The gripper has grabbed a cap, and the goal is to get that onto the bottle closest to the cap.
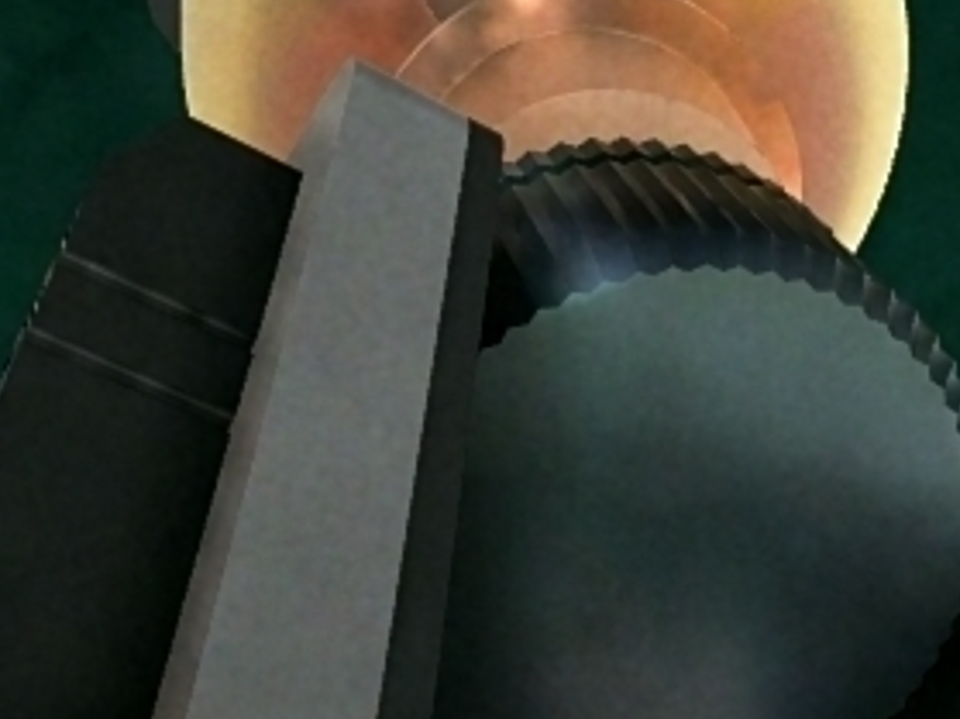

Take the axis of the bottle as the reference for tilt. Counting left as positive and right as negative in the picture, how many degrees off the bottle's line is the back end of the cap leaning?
-6°

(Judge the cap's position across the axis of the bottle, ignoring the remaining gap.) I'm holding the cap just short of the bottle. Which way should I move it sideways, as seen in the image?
Right.

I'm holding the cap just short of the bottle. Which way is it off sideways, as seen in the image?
Left.

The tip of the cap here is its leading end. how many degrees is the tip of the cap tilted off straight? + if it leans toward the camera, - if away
-3°
